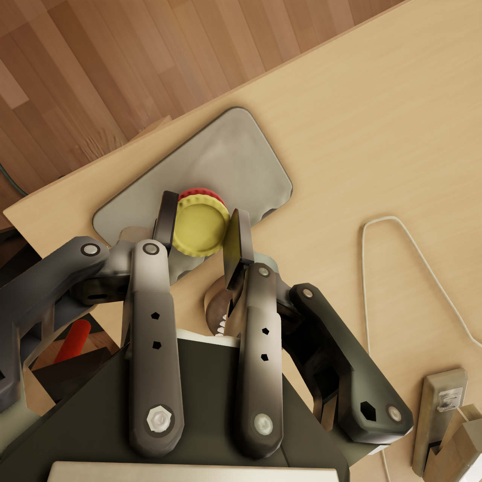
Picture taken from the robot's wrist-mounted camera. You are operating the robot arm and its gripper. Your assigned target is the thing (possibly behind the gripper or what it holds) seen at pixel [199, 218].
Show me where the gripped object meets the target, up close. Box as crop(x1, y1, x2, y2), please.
crop(140, 150, 250, 260)
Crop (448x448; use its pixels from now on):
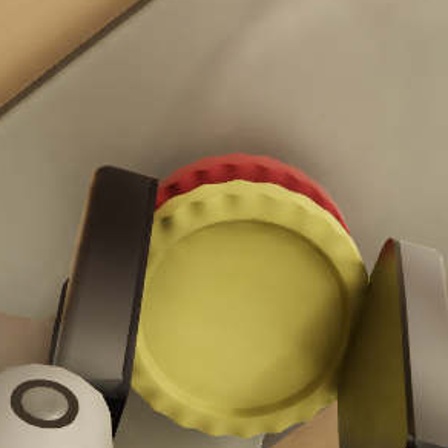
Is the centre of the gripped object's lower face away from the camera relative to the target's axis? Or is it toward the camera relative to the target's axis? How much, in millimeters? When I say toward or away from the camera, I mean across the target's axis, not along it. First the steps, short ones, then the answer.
Leading end at (241, 303), target at (241, 280)
Gap along the axis ≈ 15.1 mm
Pushed straight on, it lands at (237, 263)
Its miss has a component of 16.9 px toward the camera
Scale that way ≈ 7.02 px/mm
Offset = 16.9 / 7.02 = 2.4 mm
=> 2.4 mm toward
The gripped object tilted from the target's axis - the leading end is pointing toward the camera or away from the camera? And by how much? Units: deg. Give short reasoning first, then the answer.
If it were straight, the gripped object would be seen about 21° from end-on
It's seen about 22° from end-on
Its back end leans 22 - 21 = 1° away from the camera, so its leading end points toward the camera
=> 1° toward
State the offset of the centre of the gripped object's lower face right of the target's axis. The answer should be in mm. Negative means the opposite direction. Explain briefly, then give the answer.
Leading end at (241, 303), target at (241, 280)
Gap along the axis ≈ 15.1 mm
Pushed straight on, it lands at (237, 263)
Its miss has a component of 2.4 px left
Scale that way ≈ 7.47 px/mm
Offset = 2.4 / 7.47 = 0.3 mm
=> -0.3
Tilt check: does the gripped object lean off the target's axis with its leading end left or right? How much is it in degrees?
1° left
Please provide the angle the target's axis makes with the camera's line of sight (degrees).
20
